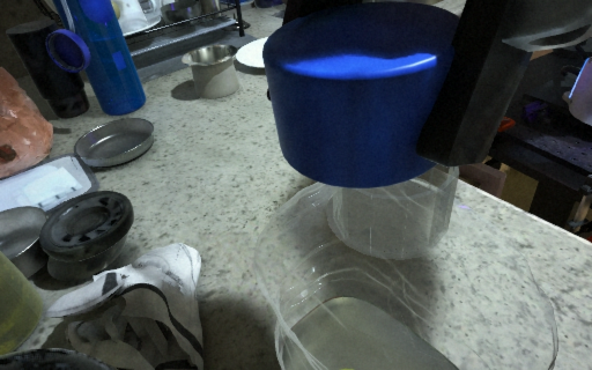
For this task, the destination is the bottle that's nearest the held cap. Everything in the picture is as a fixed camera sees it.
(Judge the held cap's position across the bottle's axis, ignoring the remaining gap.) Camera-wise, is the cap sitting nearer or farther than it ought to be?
nearer

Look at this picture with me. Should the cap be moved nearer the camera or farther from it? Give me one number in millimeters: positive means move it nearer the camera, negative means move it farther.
-11 mm

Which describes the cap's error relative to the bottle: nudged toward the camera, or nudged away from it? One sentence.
It's nudged toward the camera.

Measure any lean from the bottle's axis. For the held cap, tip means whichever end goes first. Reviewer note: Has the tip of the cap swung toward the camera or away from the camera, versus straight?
The tip has swung 2° away from the camera.

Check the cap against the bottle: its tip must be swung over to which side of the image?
Left

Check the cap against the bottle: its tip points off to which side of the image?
Right

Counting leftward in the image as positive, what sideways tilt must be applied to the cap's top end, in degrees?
-2°

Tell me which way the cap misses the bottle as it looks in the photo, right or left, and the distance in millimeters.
Left, 8 millimeters

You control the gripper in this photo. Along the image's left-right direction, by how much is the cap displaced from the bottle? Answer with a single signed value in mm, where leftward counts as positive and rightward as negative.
+8 mm

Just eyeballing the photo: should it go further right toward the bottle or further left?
It should go further right.
